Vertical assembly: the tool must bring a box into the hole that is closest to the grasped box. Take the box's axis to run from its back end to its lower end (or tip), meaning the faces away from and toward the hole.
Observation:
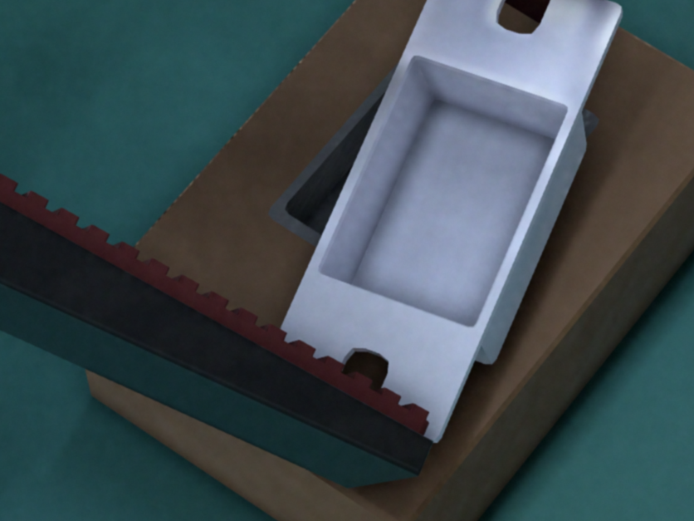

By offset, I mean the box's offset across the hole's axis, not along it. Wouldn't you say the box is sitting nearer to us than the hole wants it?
Yes
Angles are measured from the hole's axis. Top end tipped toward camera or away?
toward
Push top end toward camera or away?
away
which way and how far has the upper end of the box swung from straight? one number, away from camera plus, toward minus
-11°
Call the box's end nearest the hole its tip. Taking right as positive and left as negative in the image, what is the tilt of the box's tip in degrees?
10°
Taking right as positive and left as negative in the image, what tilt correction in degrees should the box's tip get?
-10°
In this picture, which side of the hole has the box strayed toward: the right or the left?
It has strayed toward the right.
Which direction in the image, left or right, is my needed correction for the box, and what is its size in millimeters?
Left, 3 mm
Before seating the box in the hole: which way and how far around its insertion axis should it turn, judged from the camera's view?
clockwise 12°
